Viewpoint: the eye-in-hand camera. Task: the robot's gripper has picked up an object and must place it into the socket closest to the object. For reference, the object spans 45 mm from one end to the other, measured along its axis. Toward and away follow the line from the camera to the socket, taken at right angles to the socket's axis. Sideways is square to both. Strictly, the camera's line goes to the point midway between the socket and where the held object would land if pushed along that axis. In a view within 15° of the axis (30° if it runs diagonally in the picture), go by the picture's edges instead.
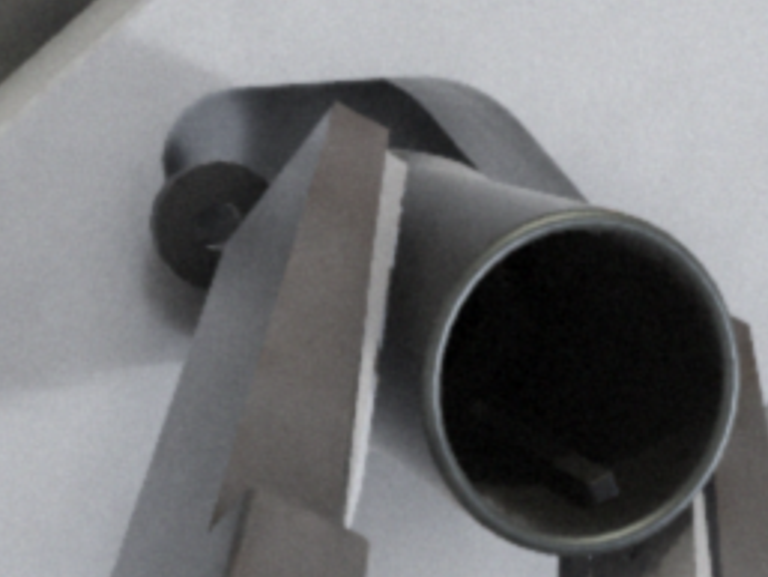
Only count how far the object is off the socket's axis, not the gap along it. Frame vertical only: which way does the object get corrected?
Toward the top

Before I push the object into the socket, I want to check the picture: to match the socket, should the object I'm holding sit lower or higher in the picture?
higher
